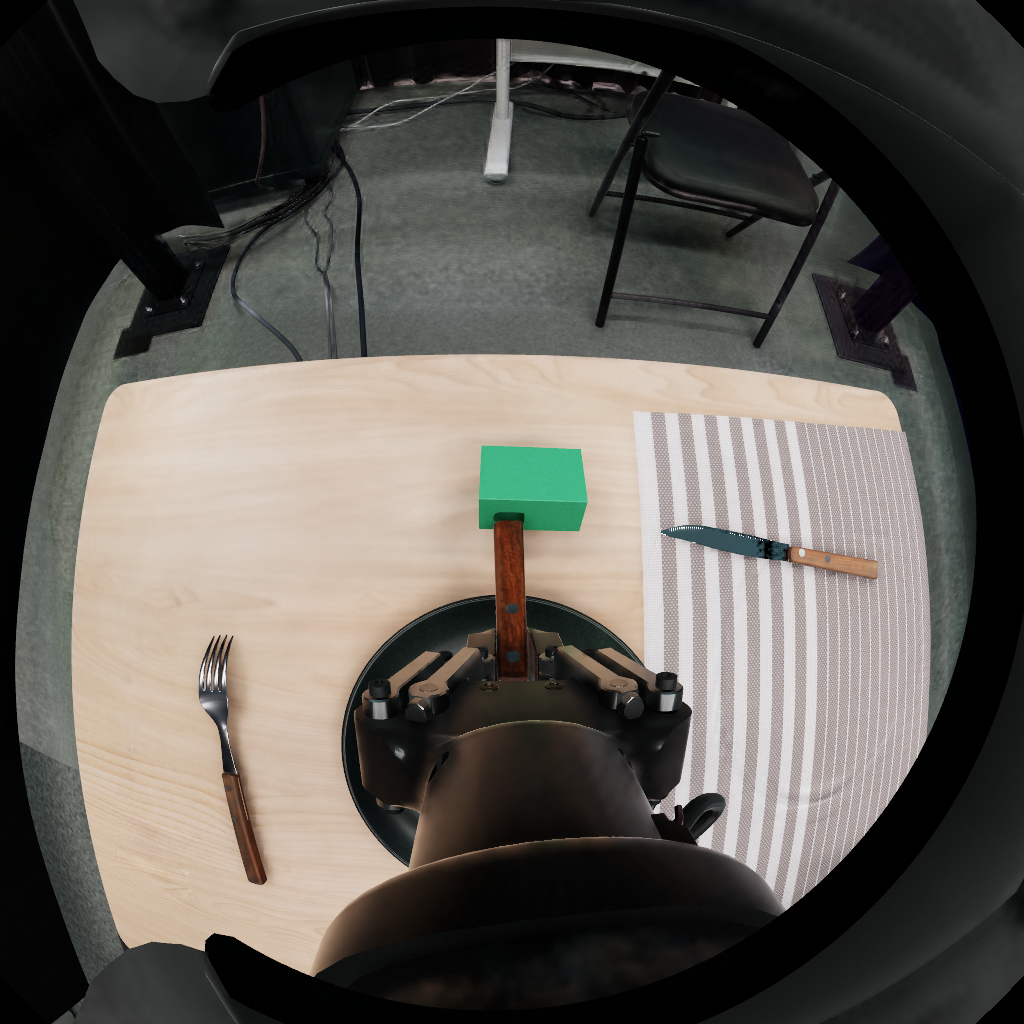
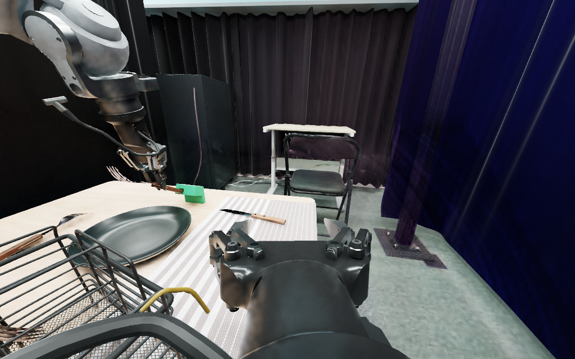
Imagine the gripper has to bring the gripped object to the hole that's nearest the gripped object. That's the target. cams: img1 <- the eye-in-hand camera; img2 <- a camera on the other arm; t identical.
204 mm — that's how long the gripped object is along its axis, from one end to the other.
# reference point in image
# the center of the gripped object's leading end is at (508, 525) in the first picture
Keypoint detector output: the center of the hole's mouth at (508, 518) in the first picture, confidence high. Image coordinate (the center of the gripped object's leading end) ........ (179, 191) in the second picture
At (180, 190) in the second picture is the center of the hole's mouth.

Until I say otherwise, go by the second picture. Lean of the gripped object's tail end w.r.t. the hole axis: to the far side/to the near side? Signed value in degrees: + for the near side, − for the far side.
+2

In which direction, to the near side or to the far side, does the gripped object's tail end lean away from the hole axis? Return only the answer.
near side

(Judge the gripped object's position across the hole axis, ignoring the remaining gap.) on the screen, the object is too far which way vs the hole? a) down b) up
a

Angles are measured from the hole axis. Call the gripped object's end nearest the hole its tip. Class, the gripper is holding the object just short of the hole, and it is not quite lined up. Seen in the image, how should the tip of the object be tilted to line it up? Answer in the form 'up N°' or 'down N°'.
up 9°

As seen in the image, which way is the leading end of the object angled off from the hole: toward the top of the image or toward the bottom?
bottom

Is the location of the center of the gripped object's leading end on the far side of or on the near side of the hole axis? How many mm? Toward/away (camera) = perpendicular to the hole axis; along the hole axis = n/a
far side, 0.6 mm
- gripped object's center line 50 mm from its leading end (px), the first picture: (510, 596)
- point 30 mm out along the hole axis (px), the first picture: (508, 563)
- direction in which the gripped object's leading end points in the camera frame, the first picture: [-0.03, -0.70, 0.72]
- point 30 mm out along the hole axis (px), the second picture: (173, 190)
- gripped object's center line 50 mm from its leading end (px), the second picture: (167, 188)
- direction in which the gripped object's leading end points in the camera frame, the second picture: [0.07, 0.22, 0.97]
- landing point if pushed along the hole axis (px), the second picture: (180, 191)
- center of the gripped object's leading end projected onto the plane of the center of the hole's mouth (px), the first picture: (508, 521)

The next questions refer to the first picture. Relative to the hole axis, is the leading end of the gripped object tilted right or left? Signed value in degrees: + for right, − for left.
-1
